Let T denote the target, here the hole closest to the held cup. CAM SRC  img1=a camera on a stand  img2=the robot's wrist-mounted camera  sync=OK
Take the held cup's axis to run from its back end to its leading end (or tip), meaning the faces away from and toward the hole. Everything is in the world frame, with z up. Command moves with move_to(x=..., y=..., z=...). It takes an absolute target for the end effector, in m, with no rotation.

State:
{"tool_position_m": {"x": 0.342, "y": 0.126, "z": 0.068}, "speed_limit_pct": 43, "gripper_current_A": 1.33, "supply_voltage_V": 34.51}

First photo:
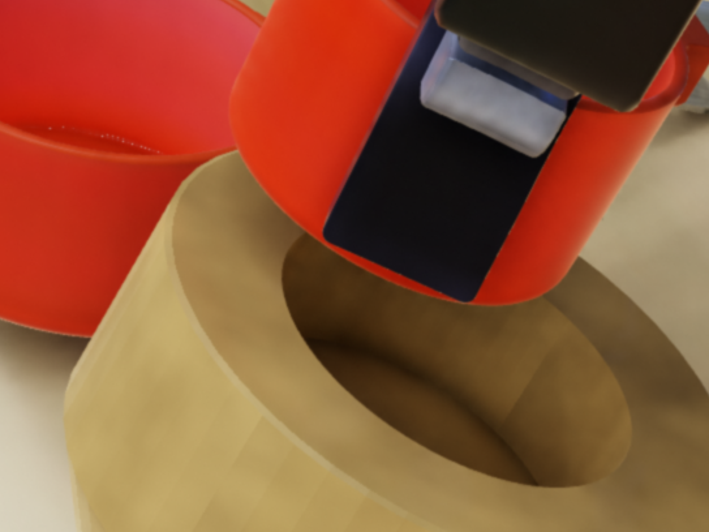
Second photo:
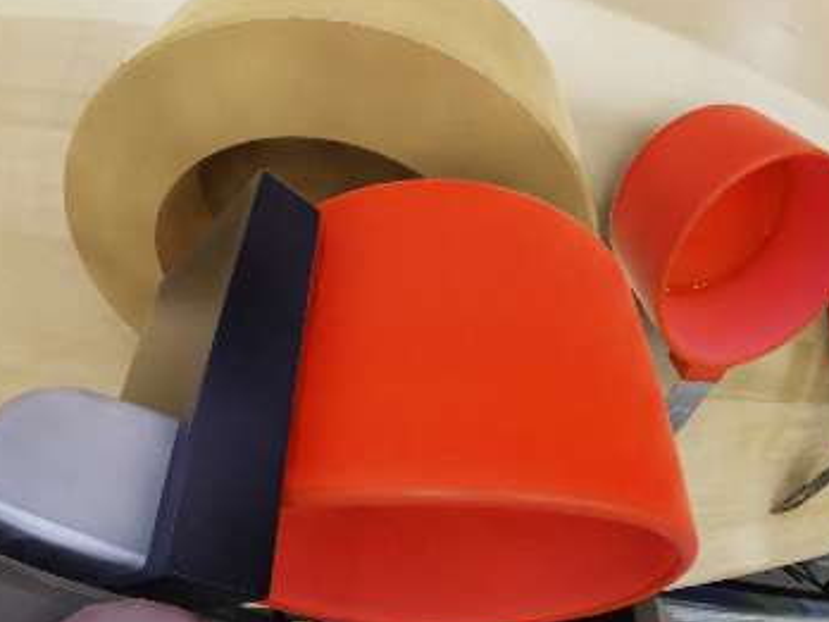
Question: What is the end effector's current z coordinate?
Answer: 0.068

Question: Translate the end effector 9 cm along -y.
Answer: move_to(x=0.342, y=0.036, z=0.068)
